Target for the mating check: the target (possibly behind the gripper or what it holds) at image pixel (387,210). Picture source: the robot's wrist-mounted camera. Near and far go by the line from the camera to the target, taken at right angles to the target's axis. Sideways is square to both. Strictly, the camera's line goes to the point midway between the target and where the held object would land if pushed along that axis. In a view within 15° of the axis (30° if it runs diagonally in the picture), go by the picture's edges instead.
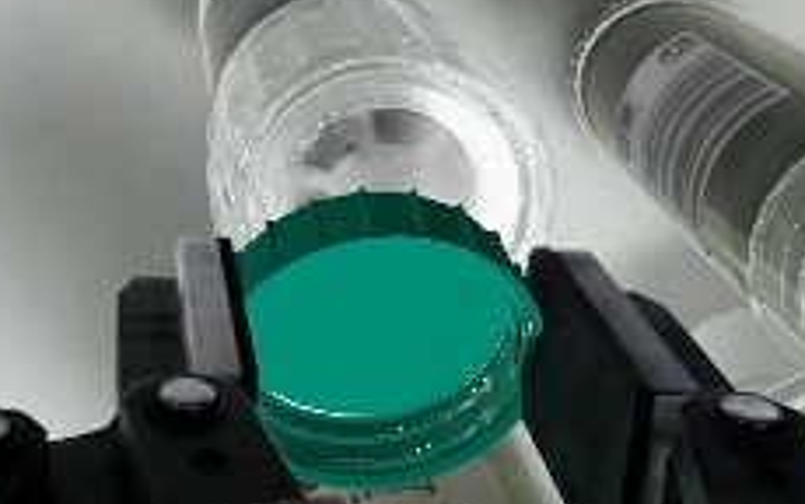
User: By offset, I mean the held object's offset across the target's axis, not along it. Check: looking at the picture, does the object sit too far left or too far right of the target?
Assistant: Too far left

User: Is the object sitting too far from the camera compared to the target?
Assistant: Yes

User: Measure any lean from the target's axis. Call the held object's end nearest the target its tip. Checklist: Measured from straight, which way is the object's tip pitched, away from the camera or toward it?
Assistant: The tip is pitched 13.9° toward the camera.

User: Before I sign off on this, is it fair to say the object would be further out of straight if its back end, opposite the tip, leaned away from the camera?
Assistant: Yes

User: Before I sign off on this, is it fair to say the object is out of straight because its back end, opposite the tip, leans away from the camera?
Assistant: Yes

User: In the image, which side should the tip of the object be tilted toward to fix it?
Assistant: Left

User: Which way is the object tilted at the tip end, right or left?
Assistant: Right

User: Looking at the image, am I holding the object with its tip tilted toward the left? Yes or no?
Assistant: No
